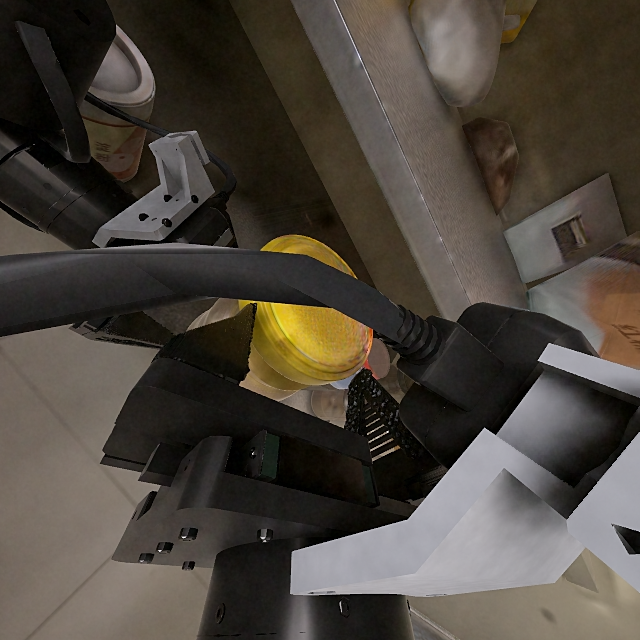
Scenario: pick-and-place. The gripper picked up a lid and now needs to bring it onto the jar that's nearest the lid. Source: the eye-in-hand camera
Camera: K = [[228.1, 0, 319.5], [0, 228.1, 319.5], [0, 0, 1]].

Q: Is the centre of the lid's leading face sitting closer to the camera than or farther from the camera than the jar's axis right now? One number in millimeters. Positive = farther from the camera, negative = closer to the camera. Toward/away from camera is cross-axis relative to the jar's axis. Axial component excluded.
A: -5.4
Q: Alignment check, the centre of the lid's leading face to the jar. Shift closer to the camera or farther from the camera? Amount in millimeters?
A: Farther, 5.4 mm
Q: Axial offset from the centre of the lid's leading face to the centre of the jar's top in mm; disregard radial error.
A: 35.0 mm
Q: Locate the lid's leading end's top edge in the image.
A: (279, 246)
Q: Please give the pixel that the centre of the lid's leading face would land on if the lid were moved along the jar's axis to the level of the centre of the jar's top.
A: (285, 321)
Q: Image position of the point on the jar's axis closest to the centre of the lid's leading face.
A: (318, 320)
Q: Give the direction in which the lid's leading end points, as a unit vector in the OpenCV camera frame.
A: [-0.63, 0.32, 0.70]
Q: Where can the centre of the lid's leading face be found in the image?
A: (309, 310)
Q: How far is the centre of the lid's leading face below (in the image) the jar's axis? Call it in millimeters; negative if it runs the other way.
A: -9.9
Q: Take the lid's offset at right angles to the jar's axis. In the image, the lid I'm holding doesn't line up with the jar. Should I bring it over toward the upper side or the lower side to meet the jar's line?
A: lower
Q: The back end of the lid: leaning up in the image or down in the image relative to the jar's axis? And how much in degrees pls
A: Up, 5°
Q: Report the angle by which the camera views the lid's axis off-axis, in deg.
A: 44°
